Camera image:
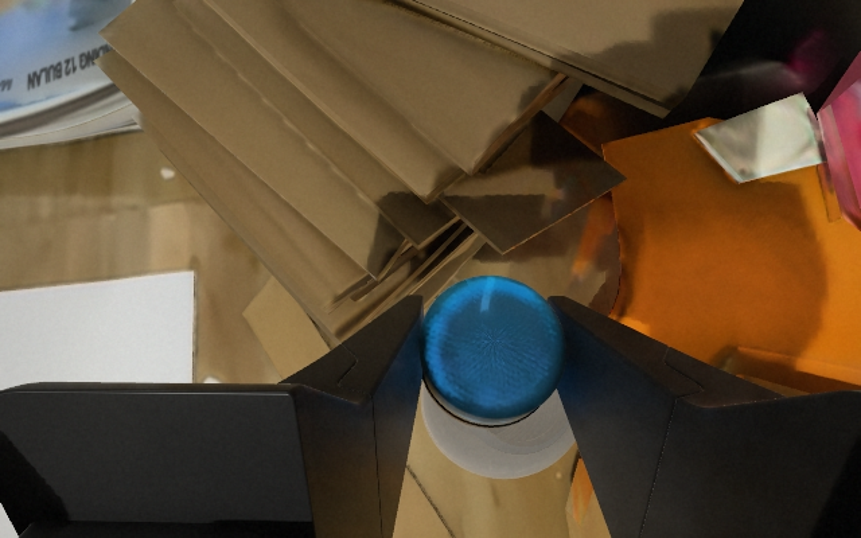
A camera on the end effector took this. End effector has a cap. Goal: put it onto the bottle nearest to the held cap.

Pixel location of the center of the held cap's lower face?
(485, 358)
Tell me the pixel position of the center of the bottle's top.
(522, 395)
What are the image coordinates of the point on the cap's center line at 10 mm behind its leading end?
(490, 348)
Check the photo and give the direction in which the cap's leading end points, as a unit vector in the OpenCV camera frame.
[0.00, 0.42, 0.91]
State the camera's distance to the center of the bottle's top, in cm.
12.5 cm
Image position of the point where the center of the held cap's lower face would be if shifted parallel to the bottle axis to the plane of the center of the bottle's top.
(479, 360)
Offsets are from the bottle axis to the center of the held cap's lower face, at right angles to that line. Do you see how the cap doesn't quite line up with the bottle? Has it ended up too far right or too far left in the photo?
It's ended up too far left.
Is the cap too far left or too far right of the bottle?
left
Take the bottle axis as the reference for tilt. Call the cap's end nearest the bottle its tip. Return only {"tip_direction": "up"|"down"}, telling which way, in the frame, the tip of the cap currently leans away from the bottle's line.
{"tip_direction": "down"}
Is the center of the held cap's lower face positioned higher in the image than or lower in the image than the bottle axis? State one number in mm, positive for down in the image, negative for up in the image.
-9.3
